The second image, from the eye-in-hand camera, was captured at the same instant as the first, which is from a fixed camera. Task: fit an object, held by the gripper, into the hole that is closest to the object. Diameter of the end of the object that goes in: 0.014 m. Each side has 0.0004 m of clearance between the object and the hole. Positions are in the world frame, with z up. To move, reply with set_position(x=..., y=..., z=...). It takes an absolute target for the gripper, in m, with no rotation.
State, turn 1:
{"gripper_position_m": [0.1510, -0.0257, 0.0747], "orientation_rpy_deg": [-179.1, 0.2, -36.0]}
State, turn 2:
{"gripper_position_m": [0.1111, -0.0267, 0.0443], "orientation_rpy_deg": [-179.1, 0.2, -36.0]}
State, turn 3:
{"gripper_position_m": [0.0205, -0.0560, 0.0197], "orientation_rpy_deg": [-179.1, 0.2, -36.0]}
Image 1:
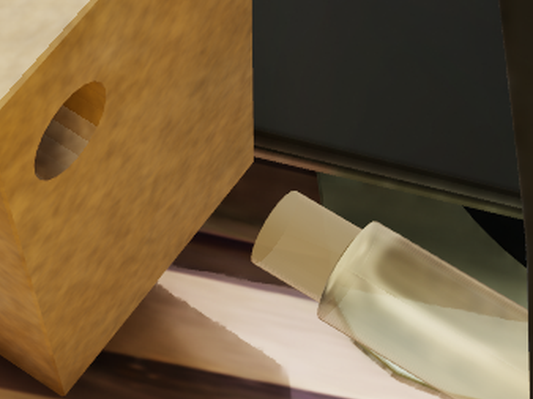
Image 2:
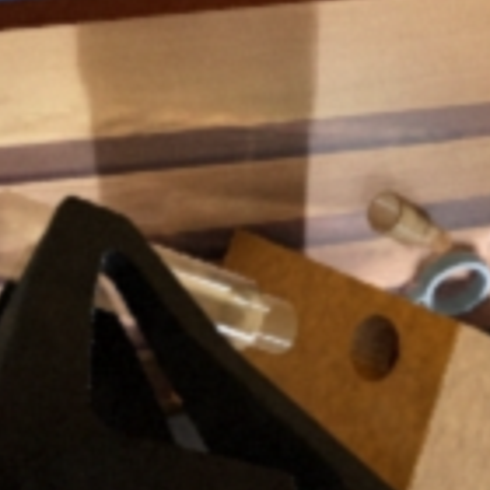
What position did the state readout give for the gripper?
[0.0205, -0.0560, 0.0197]
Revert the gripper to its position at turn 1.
set_position(x=0.1510, y=-0.0257, z=0.0747)
